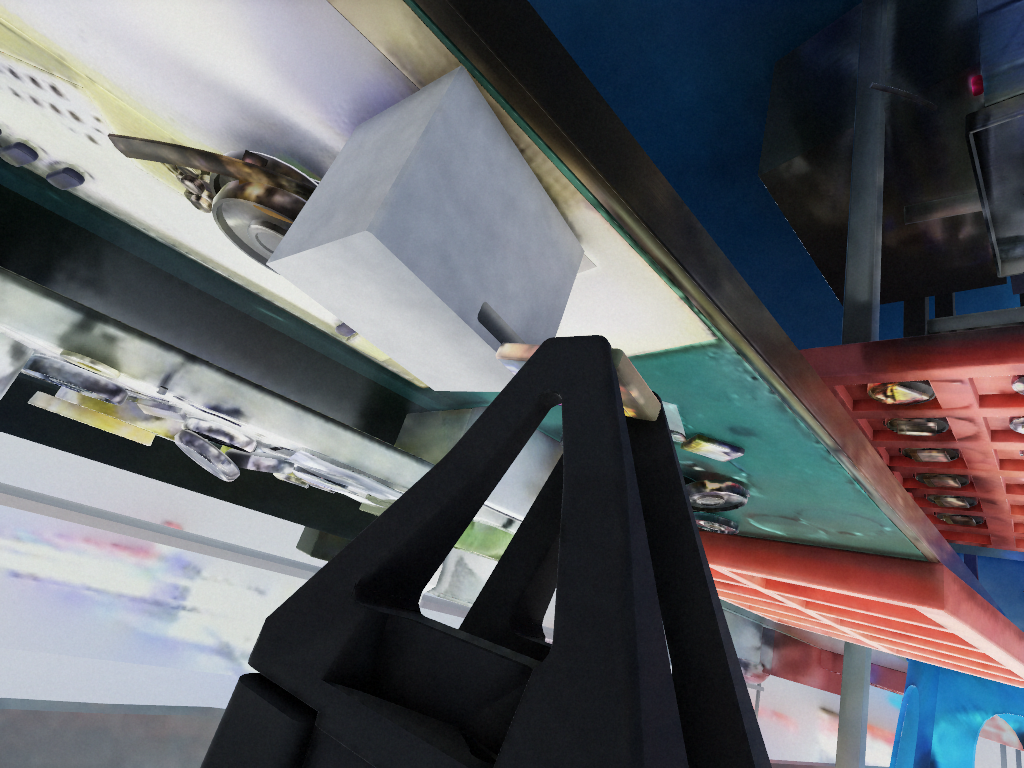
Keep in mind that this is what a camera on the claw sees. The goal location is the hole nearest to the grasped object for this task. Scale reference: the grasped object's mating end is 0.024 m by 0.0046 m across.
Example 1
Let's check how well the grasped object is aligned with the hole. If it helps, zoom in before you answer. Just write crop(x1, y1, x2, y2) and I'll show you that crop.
crop(380, 170, 670, 460)
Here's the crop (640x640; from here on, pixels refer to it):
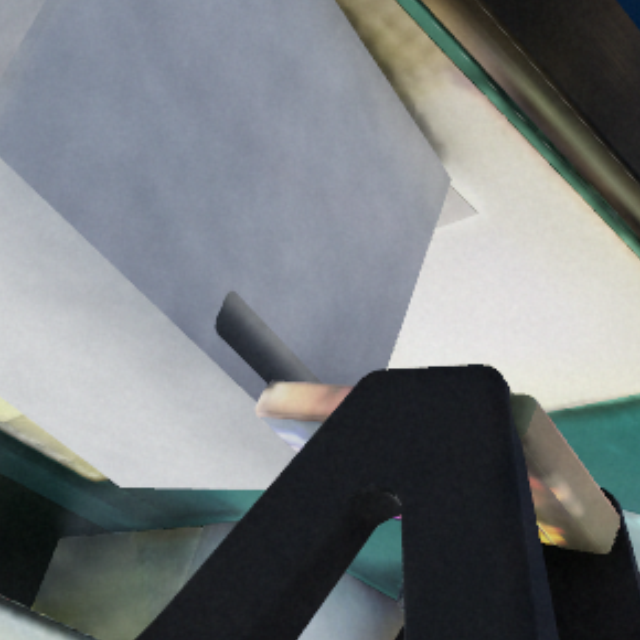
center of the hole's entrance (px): (282,370)
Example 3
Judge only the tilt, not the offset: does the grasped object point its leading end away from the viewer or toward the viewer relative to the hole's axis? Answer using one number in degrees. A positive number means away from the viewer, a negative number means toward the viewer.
3
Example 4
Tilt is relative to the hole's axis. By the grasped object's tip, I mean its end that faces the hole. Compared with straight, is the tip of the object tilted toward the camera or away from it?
The tip is tilted 3° away from the camera.
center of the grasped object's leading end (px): (314,451)
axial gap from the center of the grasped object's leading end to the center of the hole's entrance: 6.2 mm
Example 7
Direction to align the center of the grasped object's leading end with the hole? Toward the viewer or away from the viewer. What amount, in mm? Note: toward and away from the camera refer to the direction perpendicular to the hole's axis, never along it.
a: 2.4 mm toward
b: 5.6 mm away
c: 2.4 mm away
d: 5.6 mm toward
c
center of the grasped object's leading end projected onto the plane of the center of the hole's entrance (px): (274,451)
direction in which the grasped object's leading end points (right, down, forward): [-0.74, -0.10, 0.67]
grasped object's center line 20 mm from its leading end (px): (459,466)
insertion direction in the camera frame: [-0.78, 0.00, 0.63]
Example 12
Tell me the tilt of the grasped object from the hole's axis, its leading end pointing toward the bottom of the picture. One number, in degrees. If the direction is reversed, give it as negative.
-5
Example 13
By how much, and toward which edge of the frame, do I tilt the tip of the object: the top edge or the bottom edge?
5° toward the bottom edge
